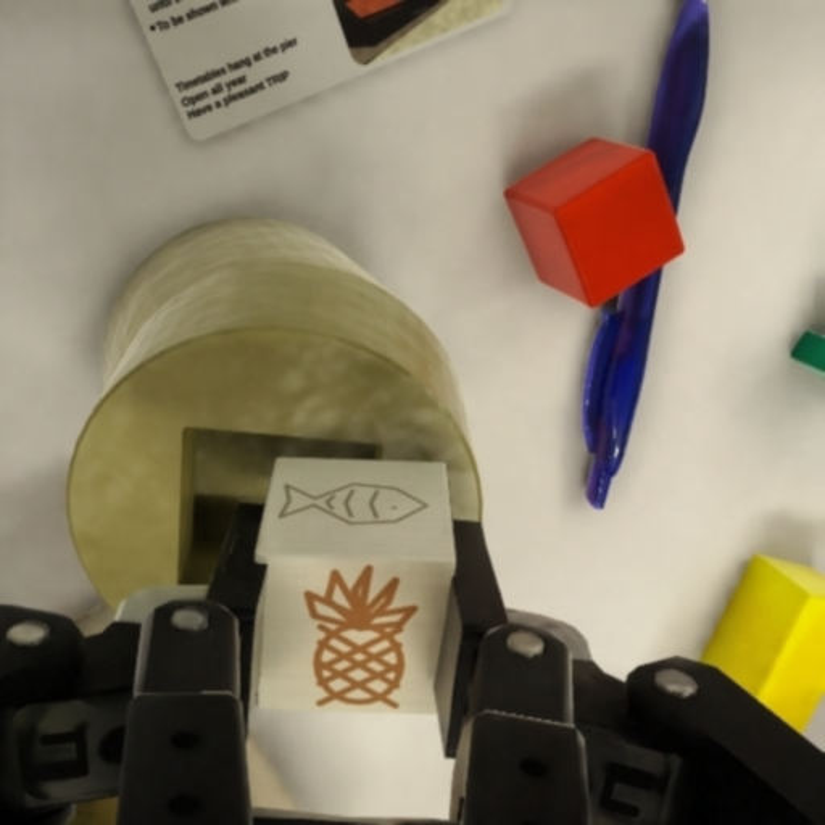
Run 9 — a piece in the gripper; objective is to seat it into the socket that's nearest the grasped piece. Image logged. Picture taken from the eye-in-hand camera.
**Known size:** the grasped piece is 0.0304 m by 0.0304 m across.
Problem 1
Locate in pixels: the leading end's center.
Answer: (358, 531)

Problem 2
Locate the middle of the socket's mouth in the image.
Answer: (276, 520)

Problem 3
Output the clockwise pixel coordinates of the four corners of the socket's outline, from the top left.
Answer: (181, 426), (383, 444), (363, 606), (177, 592)

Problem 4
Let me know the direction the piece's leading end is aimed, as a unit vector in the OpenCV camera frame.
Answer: [-0.02, -0.43, 0.90]

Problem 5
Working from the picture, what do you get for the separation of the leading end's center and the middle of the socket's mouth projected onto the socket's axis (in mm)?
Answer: 3.1 mm

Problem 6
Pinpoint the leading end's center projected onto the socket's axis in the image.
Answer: (275, 529)

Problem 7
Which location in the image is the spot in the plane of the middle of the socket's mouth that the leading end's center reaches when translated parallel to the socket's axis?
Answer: (359, 522)

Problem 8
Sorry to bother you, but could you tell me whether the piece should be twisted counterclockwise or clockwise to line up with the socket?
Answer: Clockwise

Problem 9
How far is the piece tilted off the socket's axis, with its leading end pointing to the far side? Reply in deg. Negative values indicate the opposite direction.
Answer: 0

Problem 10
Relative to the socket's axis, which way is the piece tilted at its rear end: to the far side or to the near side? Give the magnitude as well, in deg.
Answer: 0 degrees

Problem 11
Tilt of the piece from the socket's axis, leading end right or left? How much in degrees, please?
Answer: Right, 1 degree

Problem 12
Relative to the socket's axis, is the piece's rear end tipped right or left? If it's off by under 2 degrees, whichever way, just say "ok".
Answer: ok

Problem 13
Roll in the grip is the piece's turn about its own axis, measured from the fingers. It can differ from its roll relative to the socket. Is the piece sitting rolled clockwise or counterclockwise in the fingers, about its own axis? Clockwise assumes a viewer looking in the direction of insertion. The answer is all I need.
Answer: Counterclockwise
